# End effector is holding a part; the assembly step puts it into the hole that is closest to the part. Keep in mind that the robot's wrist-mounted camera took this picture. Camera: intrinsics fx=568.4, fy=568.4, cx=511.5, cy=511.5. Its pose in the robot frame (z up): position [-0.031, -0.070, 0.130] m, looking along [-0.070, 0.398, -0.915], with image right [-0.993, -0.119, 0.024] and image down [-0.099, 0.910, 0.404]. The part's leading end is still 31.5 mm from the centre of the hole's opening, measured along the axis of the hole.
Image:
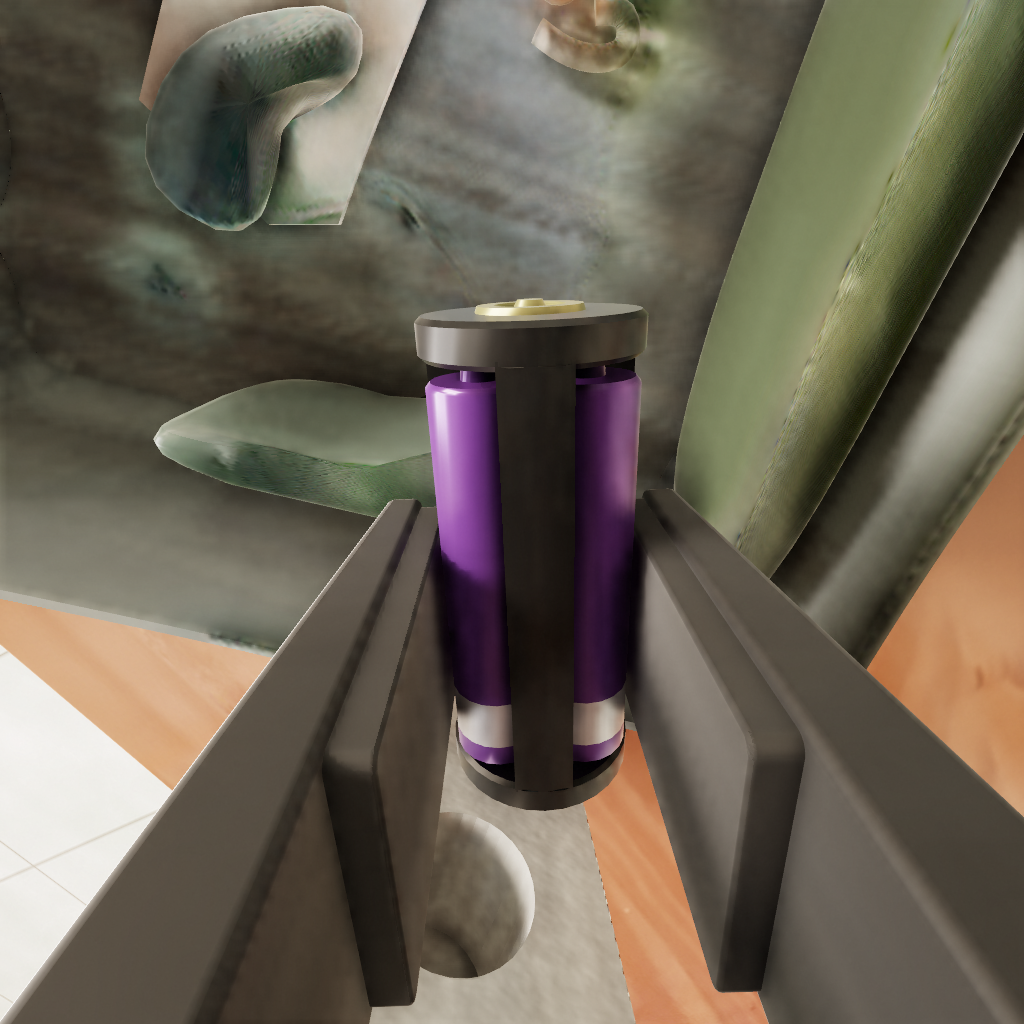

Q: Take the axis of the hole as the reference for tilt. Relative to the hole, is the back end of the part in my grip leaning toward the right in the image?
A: No

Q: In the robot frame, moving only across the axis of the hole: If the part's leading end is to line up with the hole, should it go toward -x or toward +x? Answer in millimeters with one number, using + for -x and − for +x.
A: -4

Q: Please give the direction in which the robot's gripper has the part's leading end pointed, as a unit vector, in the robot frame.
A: [-0.16, 0.99, 0.01]

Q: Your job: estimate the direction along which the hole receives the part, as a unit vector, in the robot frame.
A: [0.15, 0.99, 0.00]

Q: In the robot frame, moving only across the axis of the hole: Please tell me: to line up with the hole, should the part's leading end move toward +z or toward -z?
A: -z
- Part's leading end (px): (540, 740)
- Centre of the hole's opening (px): (457, 884)
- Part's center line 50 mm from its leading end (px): (530, 343)
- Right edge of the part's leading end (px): (624, 758)
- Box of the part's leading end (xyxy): [457, 685, 624, 813]
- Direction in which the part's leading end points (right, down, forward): [0.04, 0.92, 0.40]
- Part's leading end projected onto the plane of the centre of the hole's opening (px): (480, 892)
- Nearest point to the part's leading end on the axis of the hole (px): (513, 731)
